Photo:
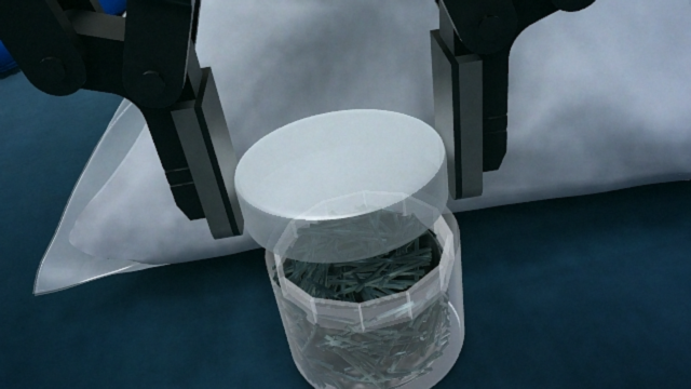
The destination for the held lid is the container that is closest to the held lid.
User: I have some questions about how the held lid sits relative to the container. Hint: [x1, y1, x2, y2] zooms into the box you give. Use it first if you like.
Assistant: [190, 79, 500, 389]
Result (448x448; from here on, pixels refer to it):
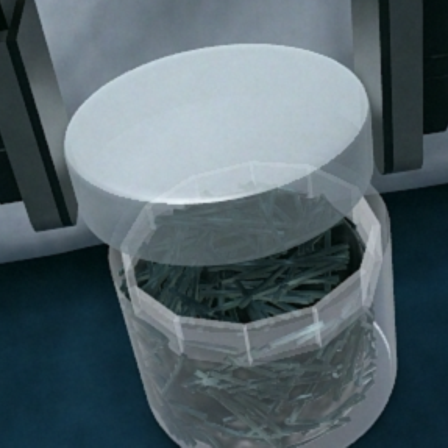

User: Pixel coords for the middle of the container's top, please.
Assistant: (247,235)

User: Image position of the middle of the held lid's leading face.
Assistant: (223,169)

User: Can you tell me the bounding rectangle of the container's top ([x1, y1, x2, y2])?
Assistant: [123, 161, 378, 328]

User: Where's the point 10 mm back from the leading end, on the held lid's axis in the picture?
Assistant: (216,122)

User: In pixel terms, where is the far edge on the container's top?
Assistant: (235,164)

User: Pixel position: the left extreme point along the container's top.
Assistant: (120,257)

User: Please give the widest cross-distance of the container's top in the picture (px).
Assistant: 257

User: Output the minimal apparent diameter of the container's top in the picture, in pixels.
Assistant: 160

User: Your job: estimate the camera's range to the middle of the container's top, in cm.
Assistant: 16.3 cm

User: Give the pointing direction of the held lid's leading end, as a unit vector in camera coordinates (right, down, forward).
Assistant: [0.14, 0.82, 0.55]

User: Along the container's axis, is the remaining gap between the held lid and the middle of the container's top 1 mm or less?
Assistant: no

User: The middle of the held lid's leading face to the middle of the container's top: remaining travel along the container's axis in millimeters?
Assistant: 11 mm

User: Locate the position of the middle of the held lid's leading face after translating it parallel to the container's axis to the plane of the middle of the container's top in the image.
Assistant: (232,215)

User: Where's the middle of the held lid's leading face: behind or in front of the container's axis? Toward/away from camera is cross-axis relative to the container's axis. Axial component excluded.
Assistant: behind

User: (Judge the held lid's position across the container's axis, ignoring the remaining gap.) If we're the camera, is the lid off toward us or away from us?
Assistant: away from us
